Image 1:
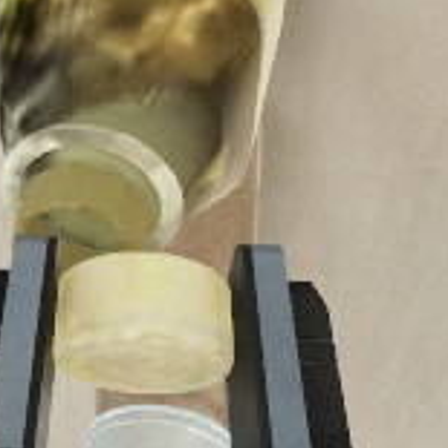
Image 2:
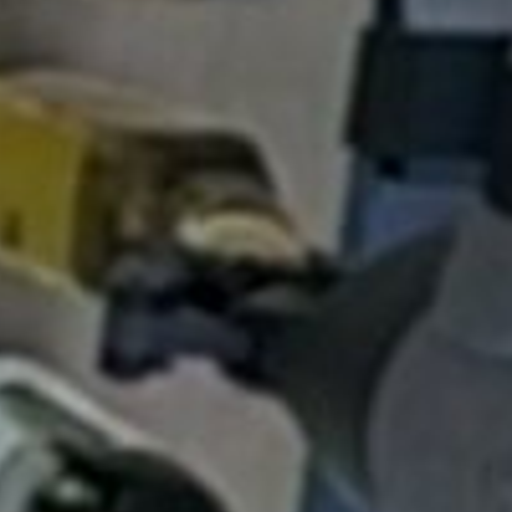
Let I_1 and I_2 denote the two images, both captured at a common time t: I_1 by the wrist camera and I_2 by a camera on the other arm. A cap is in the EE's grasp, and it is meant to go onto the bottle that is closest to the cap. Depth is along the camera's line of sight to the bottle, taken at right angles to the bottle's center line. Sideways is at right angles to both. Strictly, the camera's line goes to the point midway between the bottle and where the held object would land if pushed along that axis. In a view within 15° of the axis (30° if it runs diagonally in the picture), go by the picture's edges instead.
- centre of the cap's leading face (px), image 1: (142, 289)
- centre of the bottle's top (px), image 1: (75, 250)
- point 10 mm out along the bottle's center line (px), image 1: (61, 292)
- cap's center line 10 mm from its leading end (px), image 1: (140, 343)
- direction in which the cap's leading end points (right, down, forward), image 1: [0.04, -0.87, 0.49]
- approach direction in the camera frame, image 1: [0.18, -0.72, 0.67]
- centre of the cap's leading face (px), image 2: (230, 264)
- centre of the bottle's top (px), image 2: (262, 256)
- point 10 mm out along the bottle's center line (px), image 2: (283, 265)
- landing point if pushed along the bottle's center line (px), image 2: (216, 258)
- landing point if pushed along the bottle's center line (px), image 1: (149, 261)
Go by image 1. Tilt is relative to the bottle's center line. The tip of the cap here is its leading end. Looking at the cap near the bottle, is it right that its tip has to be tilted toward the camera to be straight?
No
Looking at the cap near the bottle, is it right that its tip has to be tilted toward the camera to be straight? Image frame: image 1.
No
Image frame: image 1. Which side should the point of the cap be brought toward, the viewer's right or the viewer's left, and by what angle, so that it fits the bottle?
The viewer's right, 11°
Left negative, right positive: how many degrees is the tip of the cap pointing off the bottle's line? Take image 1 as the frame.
-11°
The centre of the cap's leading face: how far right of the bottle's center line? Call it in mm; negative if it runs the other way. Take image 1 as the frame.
13
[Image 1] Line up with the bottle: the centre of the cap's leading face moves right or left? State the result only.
left
